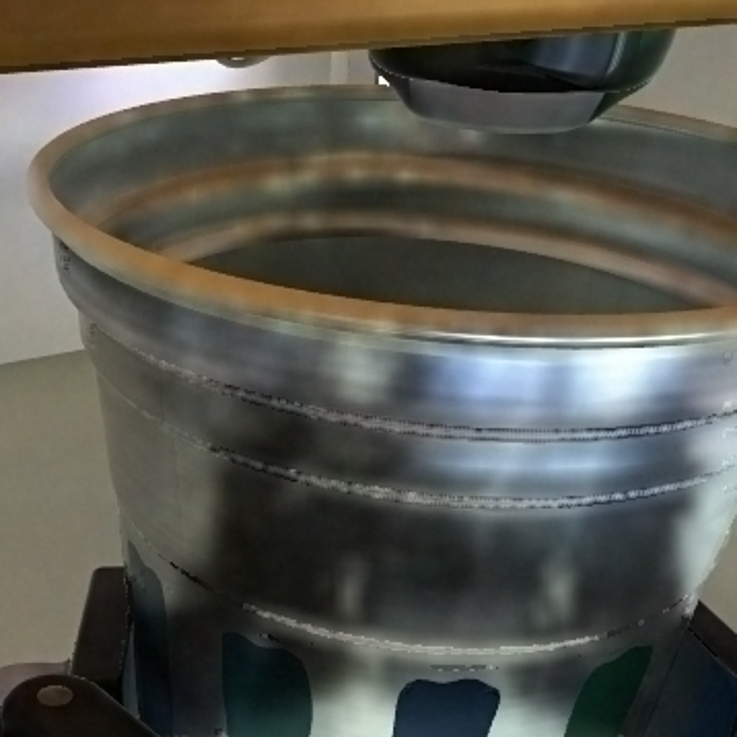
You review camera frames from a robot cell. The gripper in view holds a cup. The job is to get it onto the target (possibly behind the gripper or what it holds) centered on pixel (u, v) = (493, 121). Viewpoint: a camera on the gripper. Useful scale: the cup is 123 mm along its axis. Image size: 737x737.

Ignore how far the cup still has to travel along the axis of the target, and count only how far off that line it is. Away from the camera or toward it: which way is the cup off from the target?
away
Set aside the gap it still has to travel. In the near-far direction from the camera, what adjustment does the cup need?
Move it nearer the camera.
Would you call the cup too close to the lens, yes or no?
No
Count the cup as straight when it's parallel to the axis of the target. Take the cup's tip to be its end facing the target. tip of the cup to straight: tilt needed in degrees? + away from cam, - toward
-4°
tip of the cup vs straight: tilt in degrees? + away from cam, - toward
+4°
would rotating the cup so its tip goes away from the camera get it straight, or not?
no
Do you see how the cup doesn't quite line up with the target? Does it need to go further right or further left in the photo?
It needs to go further right.
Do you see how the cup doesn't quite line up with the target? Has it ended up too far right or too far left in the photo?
It's ended up too far left.
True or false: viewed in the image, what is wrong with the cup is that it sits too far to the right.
False
